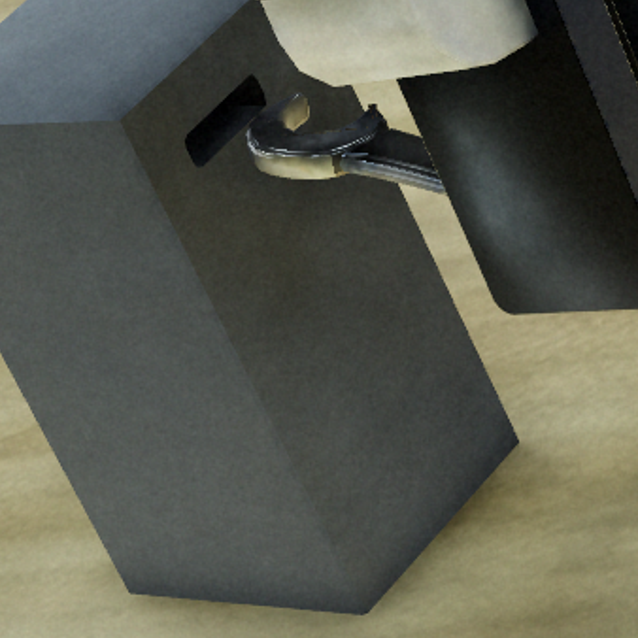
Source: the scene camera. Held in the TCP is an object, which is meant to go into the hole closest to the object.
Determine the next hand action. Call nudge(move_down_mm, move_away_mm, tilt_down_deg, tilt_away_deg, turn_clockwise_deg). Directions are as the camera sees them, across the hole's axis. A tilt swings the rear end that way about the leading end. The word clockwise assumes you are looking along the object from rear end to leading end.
nudge(-0.1, 0.0, -13, -4, -2)
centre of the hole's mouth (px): [225, 121]
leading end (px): [263, 121]
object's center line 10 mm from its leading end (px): [345, 143]
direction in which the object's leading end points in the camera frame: [-0.75, -0.24, 0.62]
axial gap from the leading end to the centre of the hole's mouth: 5.0 mm
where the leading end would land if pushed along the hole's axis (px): [225, 122]
